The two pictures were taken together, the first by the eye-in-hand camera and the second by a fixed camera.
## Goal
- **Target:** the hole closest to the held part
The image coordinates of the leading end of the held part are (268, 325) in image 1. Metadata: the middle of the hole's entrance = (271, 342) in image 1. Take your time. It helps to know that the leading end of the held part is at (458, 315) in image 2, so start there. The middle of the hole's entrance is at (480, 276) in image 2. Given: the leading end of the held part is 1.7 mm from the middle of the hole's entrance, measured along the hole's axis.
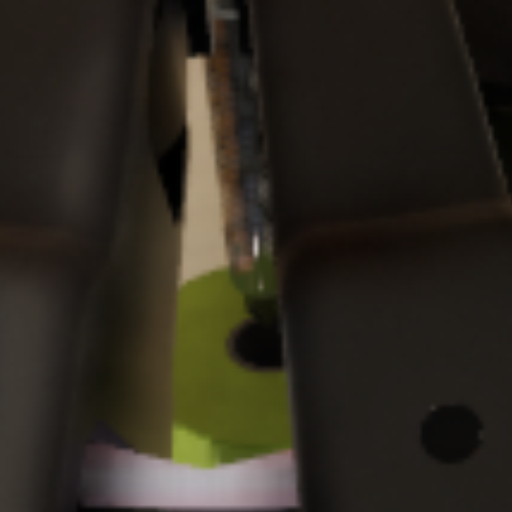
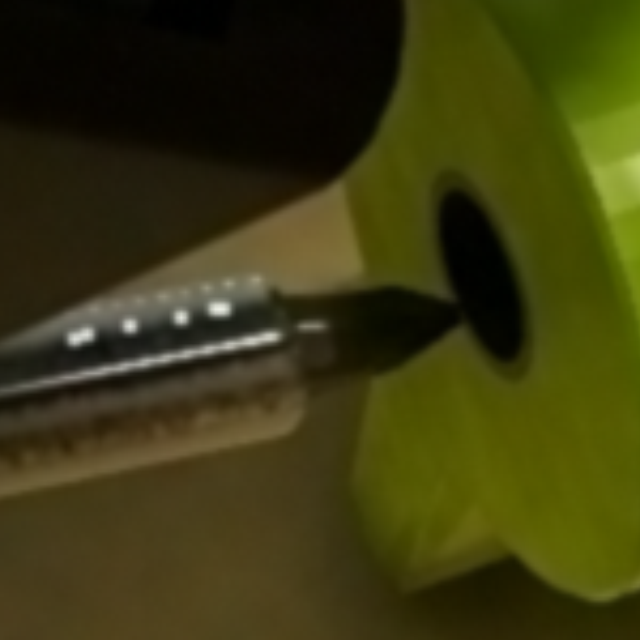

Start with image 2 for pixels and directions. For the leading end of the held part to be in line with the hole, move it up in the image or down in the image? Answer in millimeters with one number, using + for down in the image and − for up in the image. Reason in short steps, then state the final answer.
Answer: Leading end at (458, 315), hole at (480, 276)
Gap along the axis ≈ 1.7 mm
Pushed straight in, it lands at (483, 306)
Its miss has a component of 29.9 px down in the image
Scale that way ≈ 16.63 px/mm
Offset = 29.9 / 16.63 = 1.8 mm
=> -1.8
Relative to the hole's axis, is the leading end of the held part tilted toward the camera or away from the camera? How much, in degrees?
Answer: 7 degrees away
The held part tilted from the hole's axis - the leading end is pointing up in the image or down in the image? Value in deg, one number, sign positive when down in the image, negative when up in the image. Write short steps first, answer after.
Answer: Leading end at (458, 315)
20 mm back along its center line: (150, 377)
If it were straight, that would be at (149, 418)
The difference has a component of 38.6 px up in the image
At about 17.39 px/mm, that's 38.6 / 17.39 = 2.2 mm
Its rear end leans asin(2.2 / 20) = 6° that way, so its leading end points down in the image
=> 6
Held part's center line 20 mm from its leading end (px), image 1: (260, 238)
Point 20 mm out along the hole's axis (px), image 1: (264, 241)
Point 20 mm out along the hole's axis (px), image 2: (171, 378)
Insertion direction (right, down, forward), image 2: [0.83, -0.34, 0.45]
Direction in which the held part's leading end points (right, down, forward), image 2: [0.80, -0.23, 0.56]
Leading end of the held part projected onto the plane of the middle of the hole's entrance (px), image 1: (268, 333)
